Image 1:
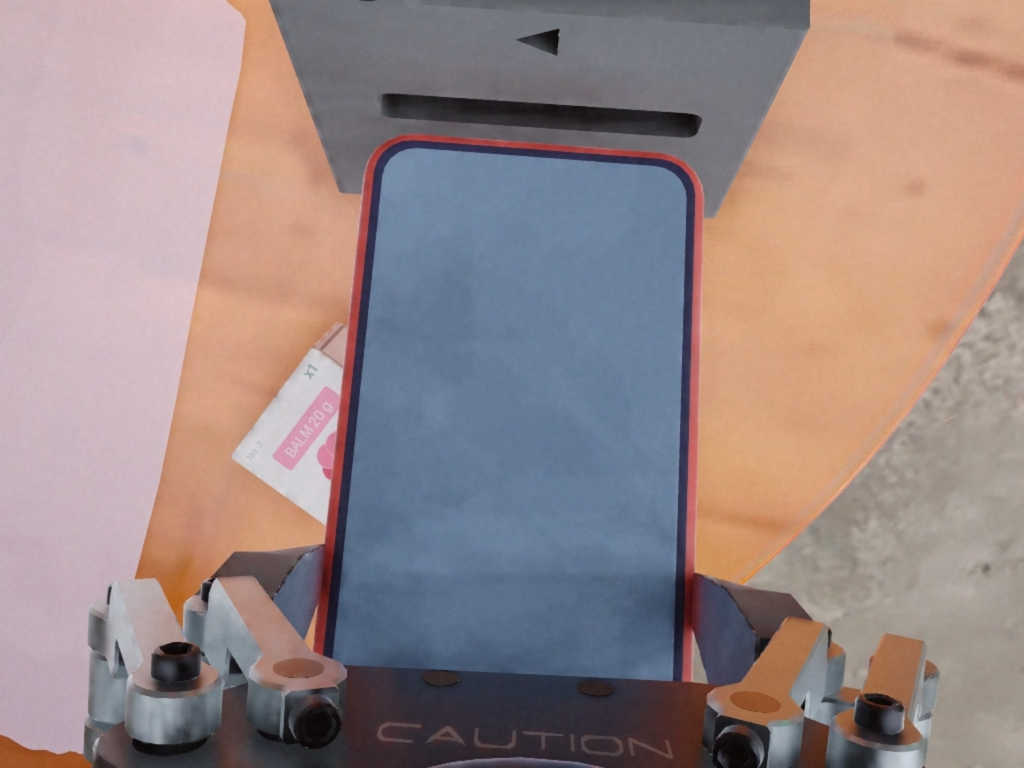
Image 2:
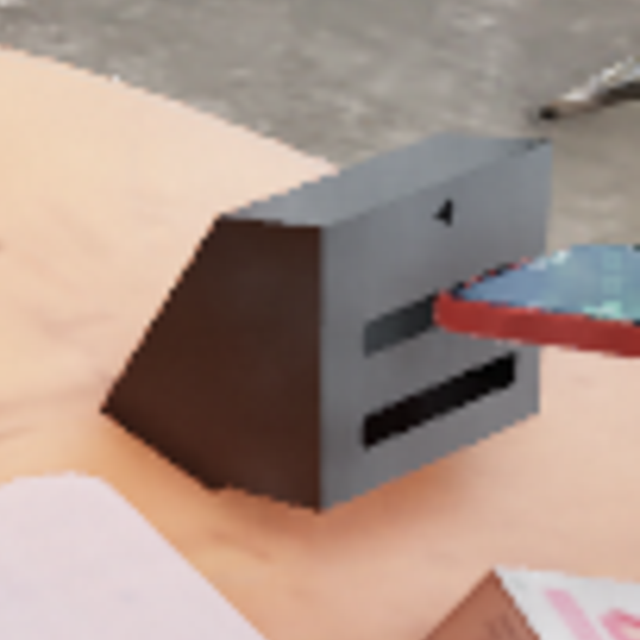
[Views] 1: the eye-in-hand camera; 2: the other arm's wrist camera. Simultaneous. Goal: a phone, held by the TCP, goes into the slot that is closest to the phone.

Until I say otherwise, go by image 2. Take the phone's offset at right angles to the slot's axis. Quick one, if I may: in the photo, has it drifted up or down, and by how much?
Up, 10.4 mm

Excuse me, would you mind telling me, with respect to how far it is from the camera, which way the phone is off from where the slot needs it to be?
Too near the camera
